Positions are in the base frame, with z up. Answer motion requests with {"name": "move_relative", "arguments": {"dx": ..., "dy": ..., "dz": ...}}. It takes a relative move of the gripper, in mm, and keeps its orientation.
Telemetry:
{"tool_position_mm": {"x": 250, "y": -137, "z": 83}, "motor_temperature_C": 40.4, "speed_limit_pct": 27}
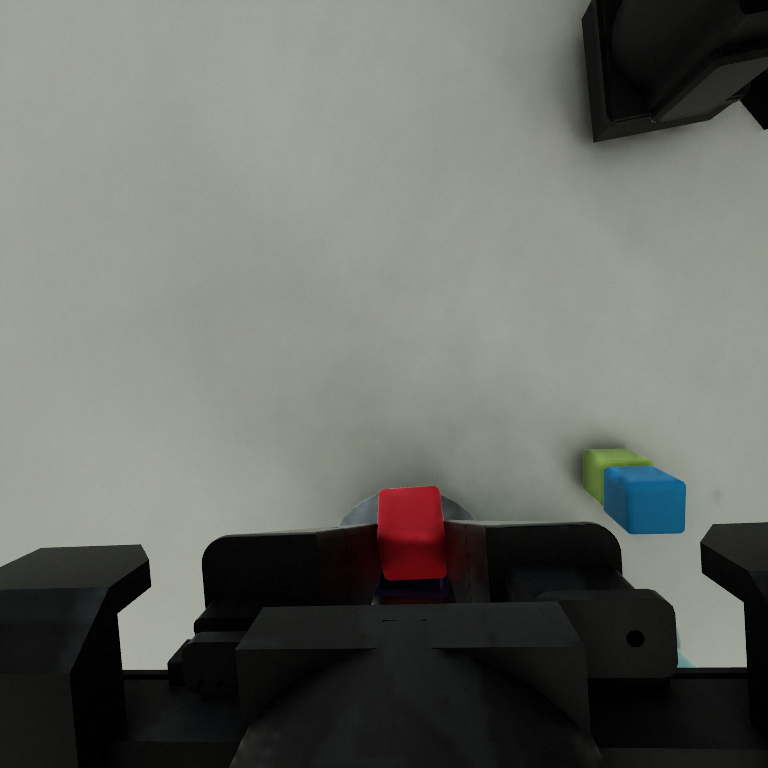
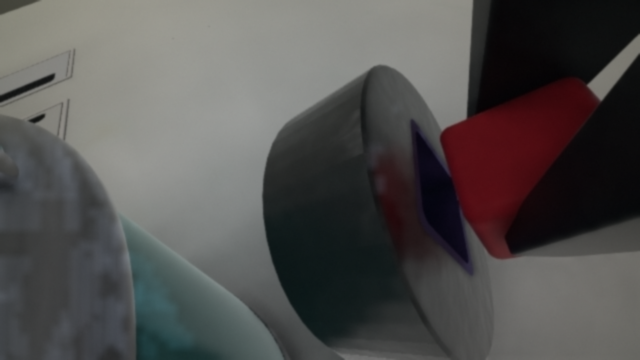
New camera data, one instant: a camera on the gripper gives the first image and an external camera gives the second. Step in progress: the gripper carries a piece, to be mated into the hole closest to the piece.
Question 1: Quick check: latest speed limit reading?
27%
